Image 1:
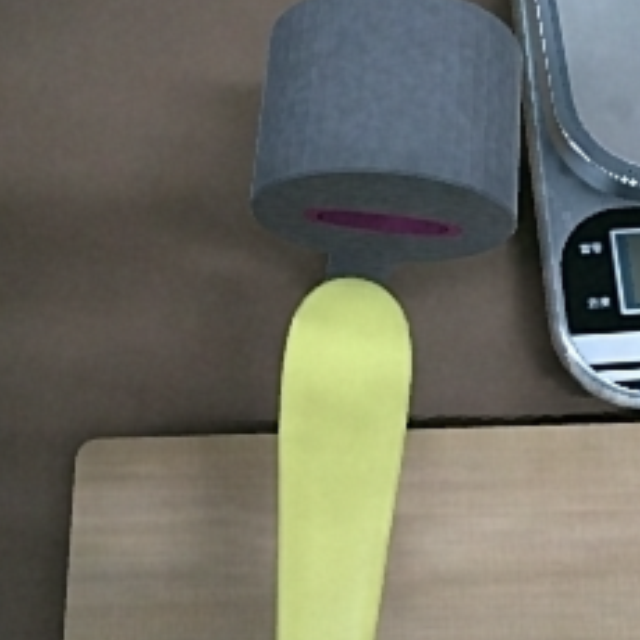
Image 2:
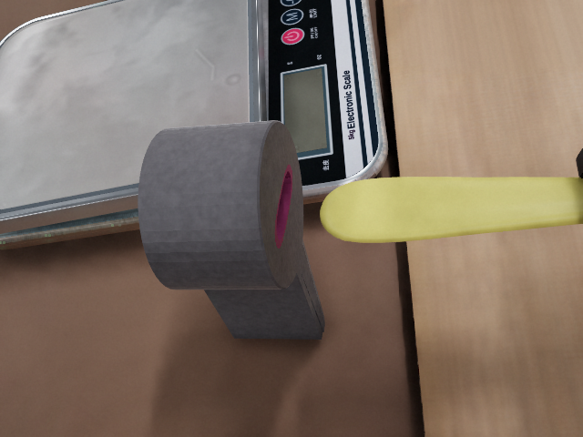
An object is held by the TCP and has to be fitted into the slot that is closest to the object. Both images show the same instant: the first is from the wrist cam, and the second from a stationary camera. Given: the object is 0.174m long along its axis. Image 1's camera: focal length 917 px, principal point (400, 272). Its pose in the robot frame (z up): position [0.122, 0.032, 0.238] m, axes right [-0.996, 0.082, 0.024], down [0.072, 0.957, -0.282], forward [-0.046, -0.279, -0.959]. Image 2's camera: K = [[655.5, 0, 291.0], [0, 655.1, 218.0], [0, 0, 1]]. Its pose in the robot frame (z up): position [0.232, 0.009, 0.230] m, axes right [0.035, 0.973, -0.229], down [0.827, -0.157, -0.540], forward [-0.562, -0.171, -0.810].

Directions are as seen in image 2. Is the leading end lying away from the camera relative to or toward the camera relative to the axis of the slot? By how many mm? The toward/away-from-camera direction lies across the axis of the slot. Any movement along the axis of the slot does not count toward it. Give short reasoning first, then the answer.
Image 2: leading end at (320, 211), slot at (284, 204)
Image 1: leading end at (355, 278), slot at (383, 223)
Let g be the gap along the axis, d the offset away from image 2's camera, and s the offset downward in image 2
s ≈ 2.5 mm
In image 2 it looks 10.6 mm out along the axis: 0.97 g + 0.26 d = 10.6
In image 1 it looks -4.4 mm across the axis (right is positive): 0.58 d - 0.82 s = -4.4
Solving: g = 12.0 mm, d = -4.1 mm
Final answer: toward, 4.1 mm
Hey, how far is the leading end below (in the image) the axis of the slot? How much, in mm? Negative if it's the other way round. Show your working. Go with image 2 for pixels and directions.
Leading end at (320, 211), slot at (284, 204)
Gap along the axis ≈ 12.1 mm
Pushed straight in, it lands at (281, 213)
Its miss has a component of 8.4 px down in the image
Scale that way ≈ 3.3 px/mm
Offset = 8.4 / 3.3 = 2.5 mm
Final answer: 2.5
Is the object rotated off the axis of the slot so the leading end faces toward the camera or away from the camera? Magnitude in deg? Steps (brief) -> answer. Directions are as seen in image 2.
If it were straight, the object would be seen about 78° from end-on
It's seen about 77° from end-on
Its back end leans 78 - 77 = 1° toward the camera, so its leading end points away from the camera
Final answer: away, 1 degree
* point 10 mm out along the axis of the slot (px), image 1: (379, 272)
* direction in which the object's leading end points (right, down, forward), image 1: [0.07, -0.95, 0.30]
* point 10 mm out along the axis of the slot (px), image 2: (316, 203)
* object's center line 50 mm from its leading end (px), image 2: (497, 204)
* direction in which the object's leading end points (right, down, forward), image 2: [-0.96, 0.04, 0.27]
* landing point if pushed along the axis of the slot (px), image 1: (360, 218)
